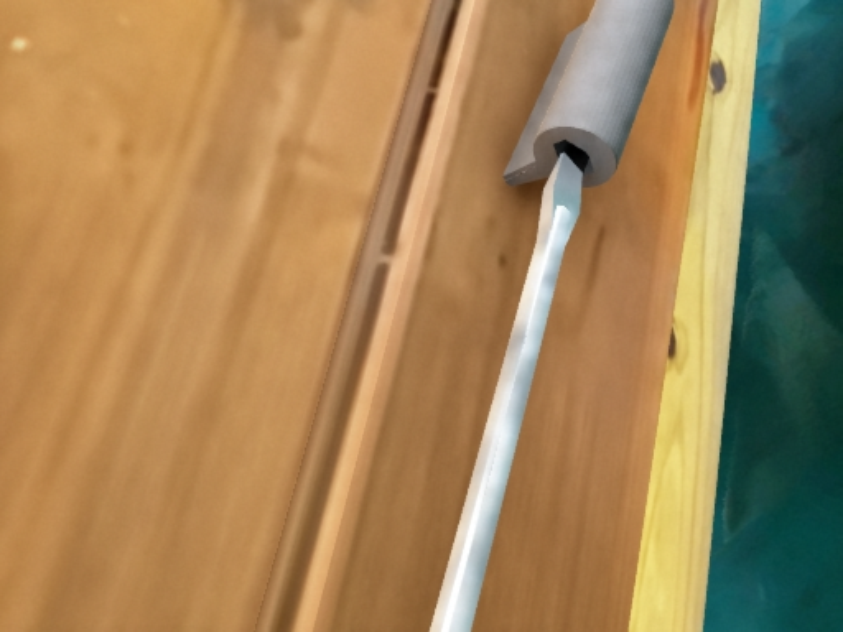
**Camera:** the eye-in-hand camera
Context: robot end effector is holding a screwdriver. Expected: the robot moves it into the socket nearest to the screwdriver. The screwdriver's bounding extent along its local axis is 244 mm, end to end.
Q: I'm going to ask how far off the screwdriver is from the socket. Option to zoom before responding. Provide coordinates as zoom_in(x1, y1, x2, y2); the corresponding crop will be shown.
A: zoom_in(460, 90, 630, 260)
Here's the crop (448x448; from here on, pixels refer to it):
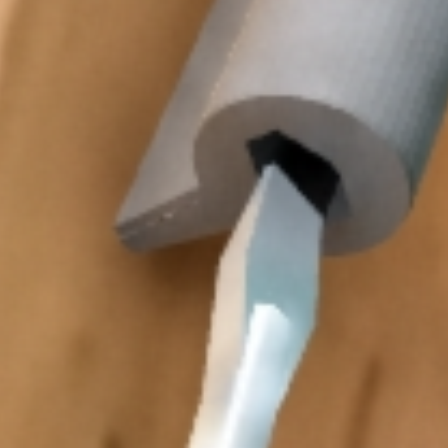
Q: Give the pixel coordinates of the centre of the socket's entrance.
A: (299, 179)
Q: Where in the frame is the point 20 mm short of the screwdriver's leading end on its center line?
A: (249, 363)
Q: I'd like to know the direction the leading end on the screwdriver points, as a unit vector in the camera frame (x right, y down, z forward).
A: [0.29, -0.80, 0.53]
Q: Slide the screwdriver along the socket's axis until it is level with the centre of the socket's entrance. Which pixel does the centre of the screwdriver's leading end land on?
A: (300, 174)
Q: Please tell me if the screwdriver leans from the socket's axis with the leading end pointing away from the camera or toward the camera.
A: Away
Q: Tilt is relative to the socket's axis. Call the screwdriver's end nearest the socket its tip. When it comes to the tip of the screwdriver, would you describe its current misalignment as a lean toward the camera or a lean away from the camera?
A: Away
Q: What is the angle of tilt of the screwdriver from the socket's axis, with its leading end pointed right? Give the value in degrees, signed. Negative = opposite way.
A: -5
